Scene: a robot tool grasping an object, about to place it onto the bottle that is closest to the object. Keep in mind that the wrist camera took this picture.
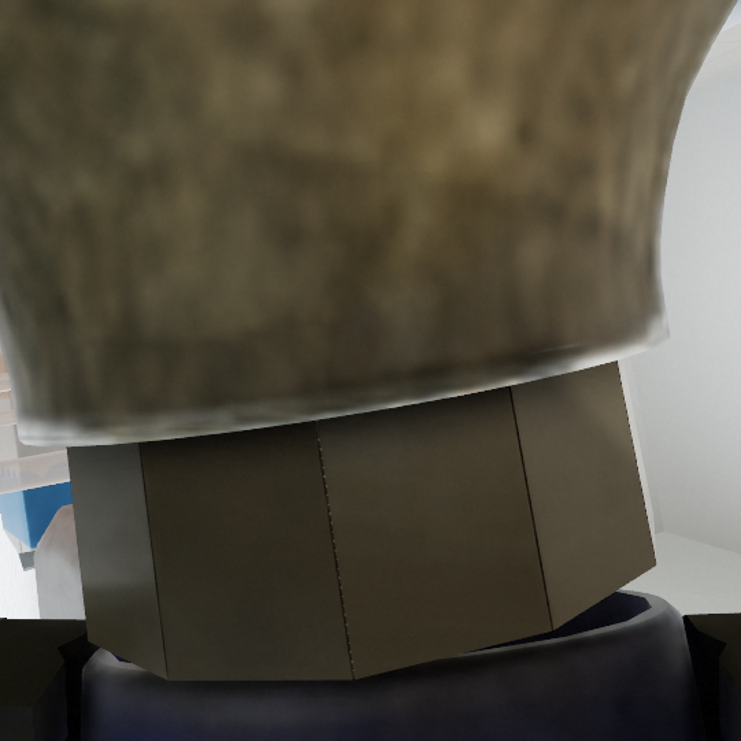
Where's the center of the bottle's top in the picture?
(374, 553)
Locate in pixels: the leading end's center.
(380, 619)
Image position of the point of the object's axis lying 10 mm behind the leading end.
(390, 733)
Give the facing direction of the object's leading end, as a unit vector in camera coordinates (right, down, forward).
[-0.08, -0.93, 0.35]
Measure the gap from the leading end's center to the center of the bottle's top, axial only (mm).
8.6
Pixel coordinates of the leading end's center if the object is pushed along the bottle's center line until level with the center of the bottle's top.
(366, 531)
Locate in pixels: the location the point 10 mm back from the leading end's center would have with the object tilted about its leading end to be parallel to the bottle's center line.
(396, 723)
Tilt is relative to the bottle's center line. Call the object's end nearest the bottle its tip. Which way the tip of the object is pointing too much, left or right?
It points too much to the right.
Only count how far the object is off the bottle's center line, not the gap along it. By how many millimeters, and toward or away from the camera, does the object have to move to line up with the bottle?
8.0 mm toward the camera.
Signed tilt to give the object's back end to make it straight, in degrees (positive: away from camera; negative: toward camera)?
+13°
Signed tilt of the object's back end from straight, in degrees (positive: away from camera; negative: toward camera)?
-13°
